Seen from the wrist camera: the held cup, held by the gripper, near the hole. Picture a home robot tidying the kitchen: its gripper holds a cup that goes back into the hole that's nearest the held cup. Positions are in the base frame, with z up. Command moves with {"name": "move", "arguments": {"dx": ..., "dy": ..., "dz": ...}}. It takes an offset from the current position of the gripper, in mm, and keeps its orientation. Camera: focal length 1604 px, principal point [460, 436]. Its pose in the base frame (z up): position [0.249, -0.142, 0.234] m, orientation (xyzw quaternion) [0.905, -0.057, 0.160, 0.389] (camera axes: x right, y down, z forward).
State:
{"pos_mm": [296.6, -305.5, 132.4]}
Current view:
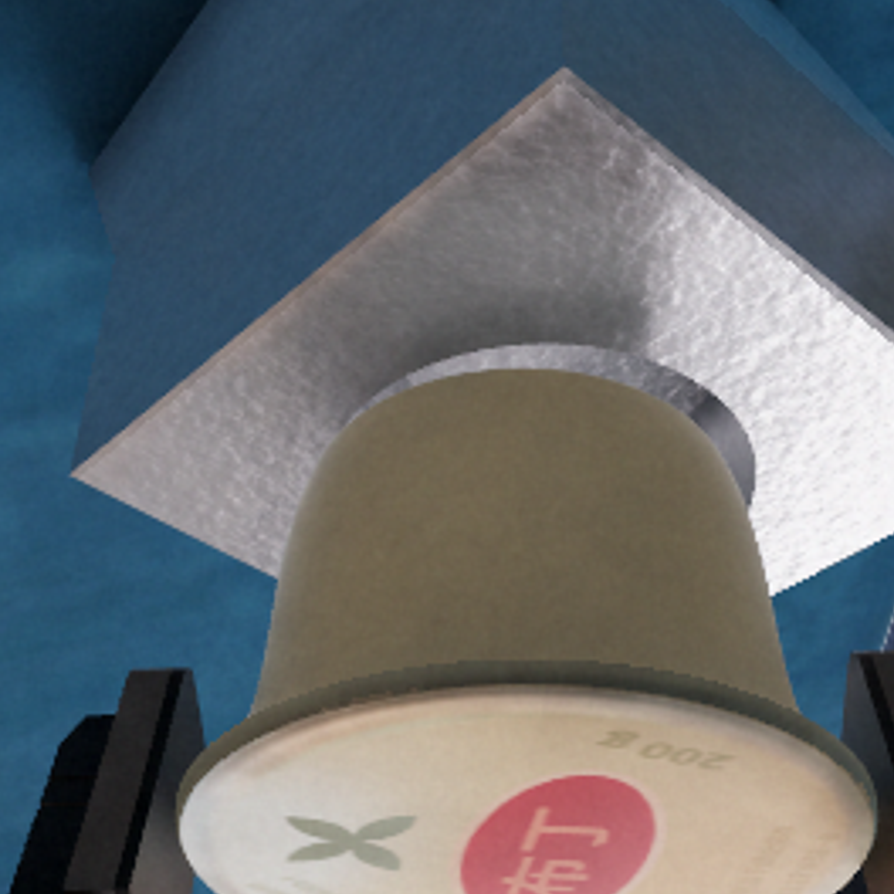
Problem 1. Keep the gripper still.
{"name": "move", "arguments": {"dx": 0.0, "dy": 0.0, "dz": 0.0}}
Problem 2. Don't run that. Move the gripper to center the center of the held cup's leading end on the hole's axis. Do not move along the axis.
{"name": "move", "arguments": {"dx": 4.6, "dy": -20.5, "dz": 0.2}}
